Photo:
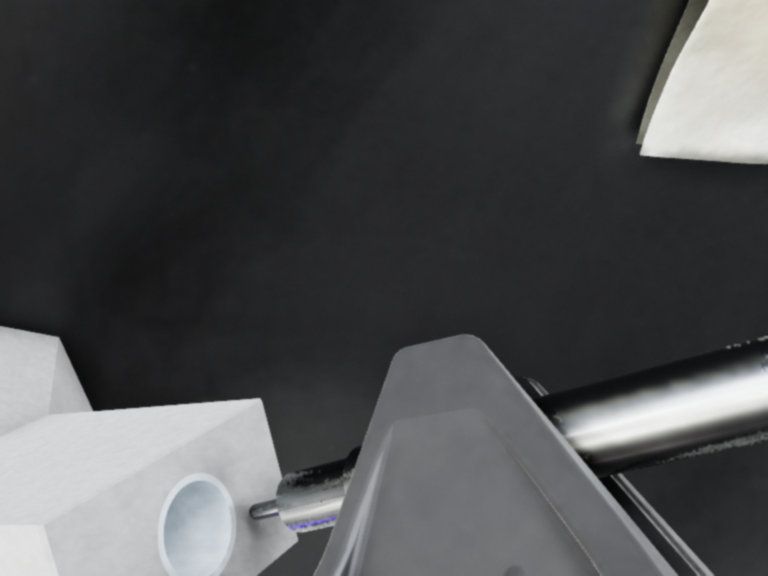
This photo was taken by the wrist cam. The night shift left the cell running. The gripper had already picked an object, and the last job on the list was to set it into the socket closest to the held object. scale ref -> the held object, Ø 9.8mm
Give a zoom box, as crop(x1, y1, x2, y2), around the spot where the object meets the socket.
crop(100, 266, 410, 576)
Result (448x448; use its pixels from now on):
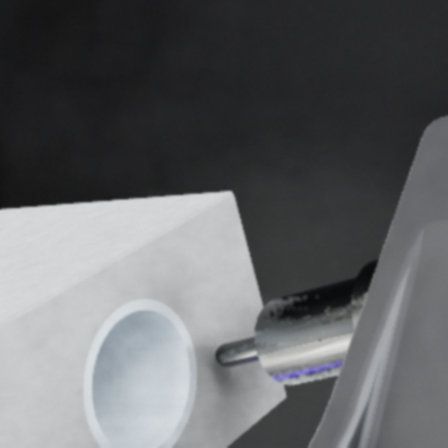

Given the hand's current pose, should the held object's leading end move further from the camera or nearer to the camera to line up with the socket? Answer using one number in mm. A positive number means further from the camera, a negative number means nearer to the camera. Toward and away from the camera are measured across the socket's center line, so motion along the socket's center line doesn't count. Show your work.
Leading end at [218, 357], socket at [143, 381]
Gap along the axis ≈ 0.8 mm
Pushed straight in, it lands at [212, 357]
Its miss has a component of 68.1 px further from the camera
Scale that way ≈ 7.26 px/mm
Offset = 68.1 / 7.26 = 9.4 mm
Final answer: -9.4

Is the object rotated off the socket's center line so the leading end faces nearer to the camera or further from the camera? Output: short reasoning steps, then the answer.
If it were straight, the object would be seen about 50° from end-on
It's seen about 43° from end-on
Its back end leans 50 - 43 = 7° nearer to the camera, so its leading end points further from the camera
Final answer: further

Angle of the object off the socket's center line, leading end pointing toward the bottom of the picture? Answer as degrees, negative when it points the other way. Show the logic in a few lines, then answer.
Leading end at [218, 357]
10 mm back along its center line: [292, 339]
If it were straight, that would be at [302, 357]
The difference has a component of 17.7 px toward the top of the picture
At about 11.18 px/mm, that's 17.7 / 11.18 = 1.6 mm
Its back end leans asin(1.6 / 10) = 9° that way, so its leading end points toward the bottom of the picture
Final answer: +9
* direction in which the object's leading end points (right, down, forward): [-0.76, 0.31, 0.58]
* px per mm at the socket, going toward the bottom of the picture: 11.5
